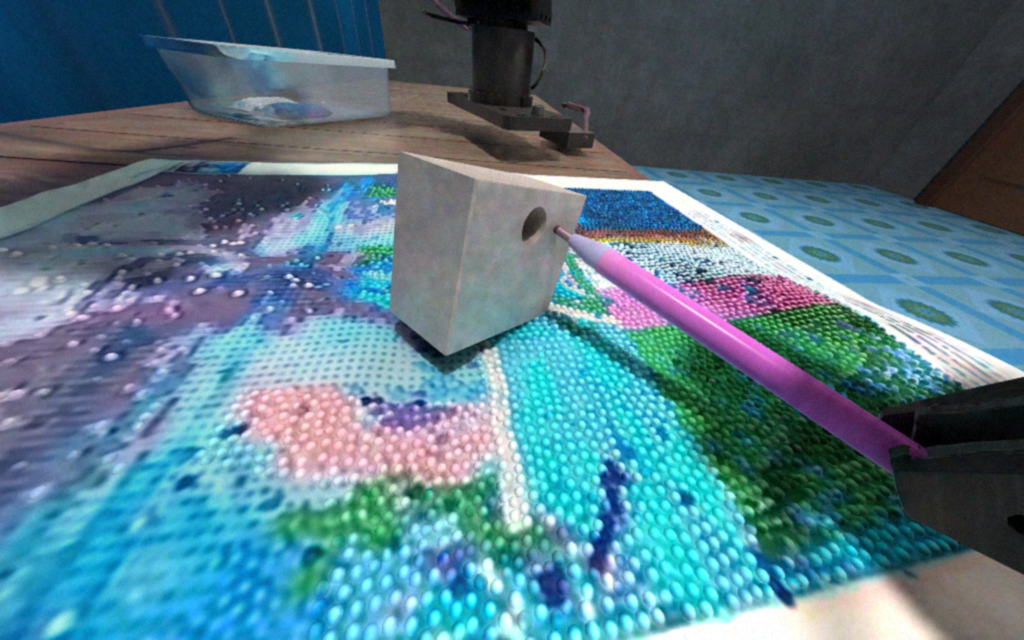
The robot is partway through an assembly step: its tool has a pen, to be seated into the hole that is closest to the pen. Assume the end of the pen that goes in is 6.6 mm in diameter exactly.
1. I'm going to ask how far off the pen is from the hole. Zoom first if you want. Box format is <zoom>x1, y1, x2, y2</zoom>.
<zoom>520, 180, 700, 360</zoom>
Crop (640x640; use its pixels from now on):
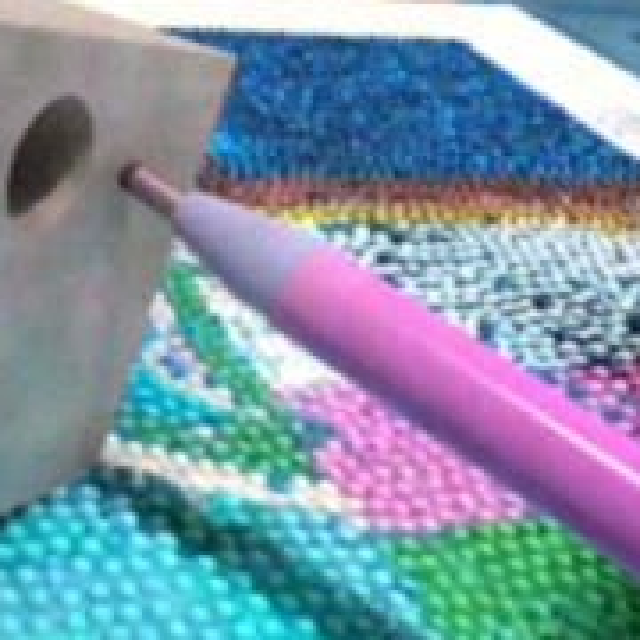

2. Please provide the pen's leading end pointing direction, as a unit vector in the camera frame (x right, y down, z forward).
[-0.72, -0.61, 0.34]

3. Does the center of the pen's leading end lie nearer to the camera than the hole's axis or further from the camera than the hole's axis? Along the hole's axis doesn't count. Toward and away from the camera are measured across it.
further

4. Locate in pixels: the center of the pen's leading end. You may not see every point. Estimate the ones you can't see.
(126, 172)

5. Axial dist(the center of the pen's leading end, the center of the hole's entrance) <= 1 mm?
yes

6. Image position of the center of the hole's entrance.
(51, 167)

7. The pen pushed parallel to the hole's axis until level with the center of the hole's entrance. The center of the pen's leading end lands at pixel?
(121, 170)

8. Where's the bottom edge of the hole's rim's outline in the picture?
(24, 233)

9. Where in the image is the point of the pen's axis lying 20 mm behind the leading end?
(333, 309)

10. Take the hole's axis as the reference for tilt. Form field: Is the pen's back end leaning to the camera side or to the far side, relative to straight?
The back end leans 4° to the far side.

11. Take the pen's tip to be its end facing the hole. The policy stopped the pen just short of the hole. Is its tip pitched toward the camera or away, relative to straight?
Its tip is pitched toward the camera.

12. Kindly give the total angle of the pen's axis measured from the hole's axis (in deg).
11
